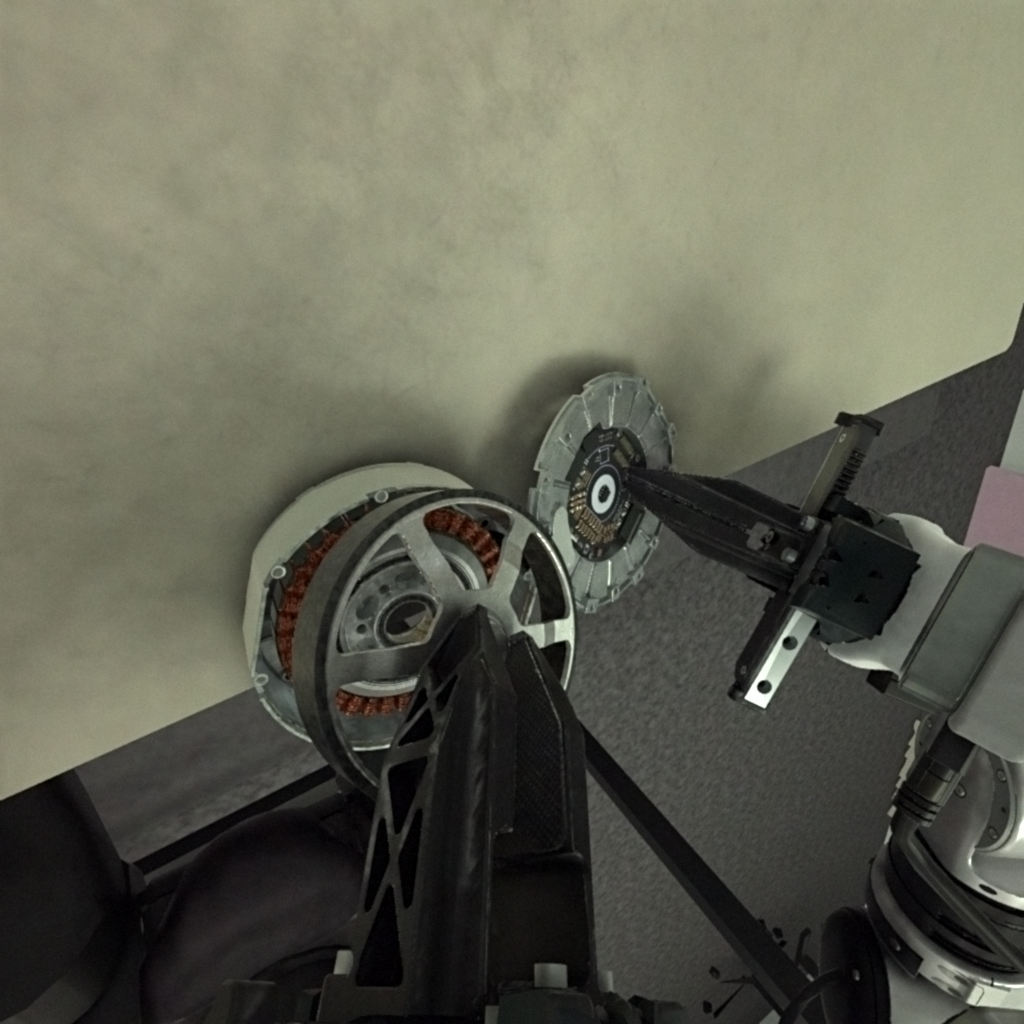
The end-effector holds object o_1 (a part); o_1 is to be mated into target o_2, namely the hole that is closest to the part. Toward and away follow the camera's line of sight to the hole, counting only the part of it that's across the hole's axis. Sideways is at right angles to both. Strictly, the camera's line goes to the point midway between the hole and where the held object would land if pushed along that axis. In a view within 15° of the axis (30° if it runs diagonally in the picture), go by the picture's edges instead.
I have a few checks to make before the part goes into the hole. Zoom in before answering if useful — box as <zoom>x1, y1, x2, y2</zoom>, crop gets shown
<zoom>350, 560, 470, 680</zoom>
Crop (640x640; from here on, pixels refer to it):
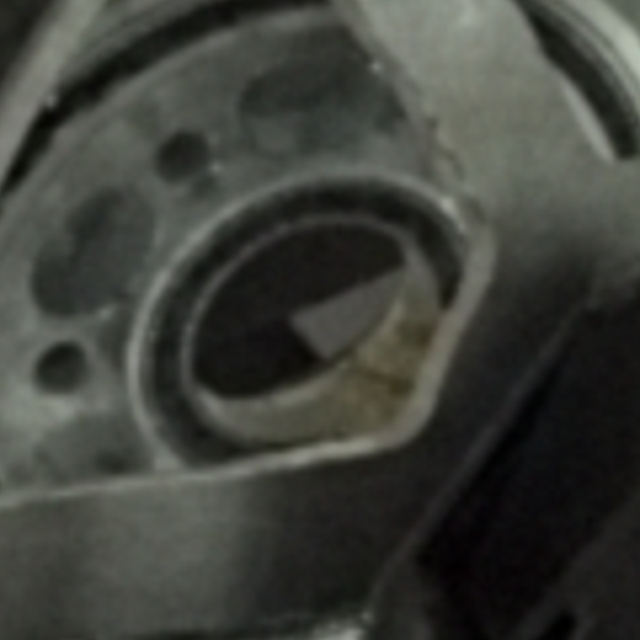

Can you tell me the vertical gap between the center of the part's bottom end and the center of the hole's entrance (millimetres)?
11.0

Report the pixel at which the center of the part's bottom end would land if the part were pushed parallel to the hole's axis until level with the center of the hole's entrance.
(317, 295)

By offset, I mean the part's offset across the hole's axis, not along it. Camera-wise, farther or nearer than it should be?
Nearer

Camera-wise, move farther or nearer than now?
Farther

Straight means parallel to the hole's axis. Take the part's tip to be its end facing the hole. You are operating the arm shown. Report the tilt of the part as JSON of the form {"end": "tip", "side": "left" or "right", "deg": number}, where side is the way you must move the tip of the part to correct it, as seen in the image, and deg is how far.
{"end": "tip", "side": "right", "deg": 21}

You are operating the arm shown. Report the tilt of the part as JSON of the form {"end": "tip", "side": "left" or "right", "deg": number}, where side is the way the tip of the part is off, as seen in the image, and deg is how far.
{"end": "tip", "side": "left", "deg": 21}

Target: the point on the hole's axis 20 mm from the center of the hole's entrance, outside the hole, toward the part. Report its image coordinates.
(434, 520)

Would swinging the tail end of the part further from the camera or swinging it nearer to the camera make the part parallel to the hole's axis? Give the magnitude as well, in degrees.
14° further

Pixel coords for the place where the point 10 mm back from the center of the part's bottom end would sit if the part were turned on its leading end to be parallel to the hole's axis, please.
(445, 488)

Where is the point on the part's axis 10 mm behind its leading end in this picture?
(477, 415)

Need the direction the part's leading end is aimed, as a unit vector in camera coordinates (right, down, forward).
[-0.65, 0.04, 0.76]

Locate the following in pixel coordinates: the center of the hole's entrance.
(313, 334)

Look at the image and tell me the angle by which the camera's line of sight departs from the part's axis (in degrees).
33

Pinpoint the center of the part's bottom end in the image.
(381, 391)
